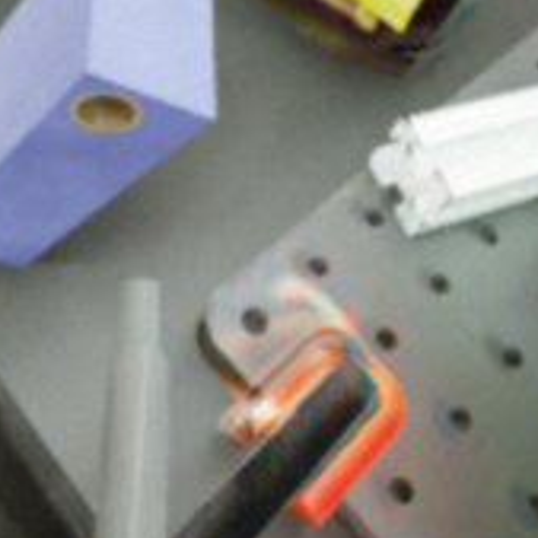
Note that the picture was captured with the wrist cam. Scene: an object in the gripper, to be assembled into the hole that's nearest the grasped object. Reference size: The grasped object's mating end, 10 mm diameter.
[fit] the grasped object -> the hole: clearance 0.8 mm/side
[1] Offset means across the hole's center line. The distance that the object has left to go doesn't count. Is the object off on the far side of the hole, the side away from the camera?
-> Yes

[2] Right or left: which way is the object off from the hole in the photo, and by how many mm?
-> Right, 8.0 mm

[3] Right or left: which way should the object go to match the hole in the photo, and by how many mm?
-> Left, 8.0 mm

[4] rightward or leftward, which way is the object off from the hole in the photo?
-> rightward
